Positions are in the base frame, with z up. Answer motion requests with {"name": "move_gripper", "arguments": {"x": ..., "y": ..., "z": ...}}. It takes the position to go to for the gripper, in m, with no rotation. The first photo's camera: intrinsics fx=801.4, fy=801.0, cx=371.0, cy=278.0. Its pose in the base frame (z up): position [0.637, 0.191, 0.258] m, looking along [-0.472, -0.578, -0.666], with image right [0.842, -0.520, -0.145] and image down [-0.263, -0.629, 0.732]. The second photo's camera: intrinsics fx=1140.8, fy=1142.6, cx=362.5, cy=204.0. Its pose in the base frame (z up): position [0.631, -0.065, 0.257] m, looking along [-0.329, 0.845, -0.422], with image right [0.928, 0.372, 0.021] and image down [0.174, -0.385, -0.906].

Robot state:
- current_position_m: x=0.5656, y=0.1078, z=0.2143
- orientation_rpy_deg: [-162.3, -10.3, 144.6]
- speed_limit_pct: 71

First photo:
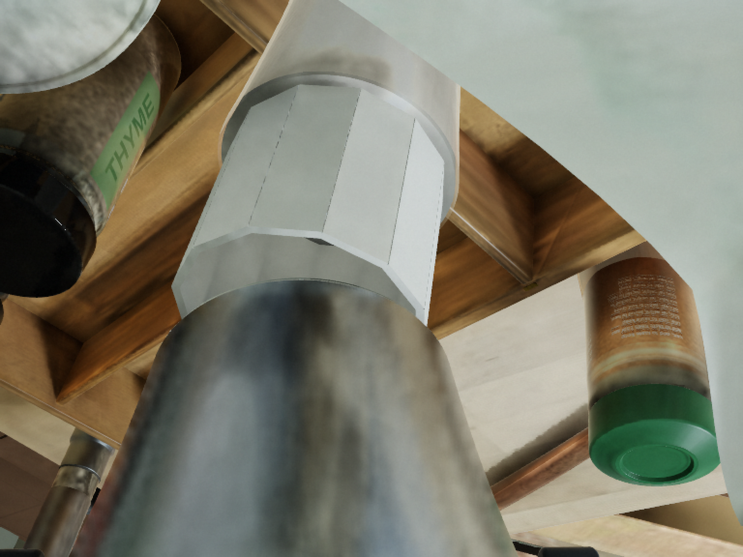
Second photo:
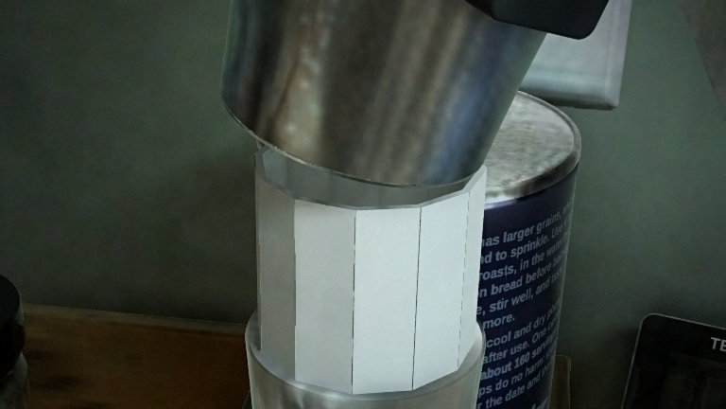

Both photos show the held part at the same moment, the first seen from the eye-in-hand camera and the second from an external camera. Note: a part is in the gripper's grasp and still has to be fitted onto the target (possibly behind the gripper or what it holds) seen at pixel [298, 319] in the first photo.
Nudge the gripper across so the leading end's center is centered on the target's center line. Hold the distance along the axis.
{"name": "move_gripper", "arguments": {"x": 0.5664, "y": 0.1141, "z": 0.2143}}
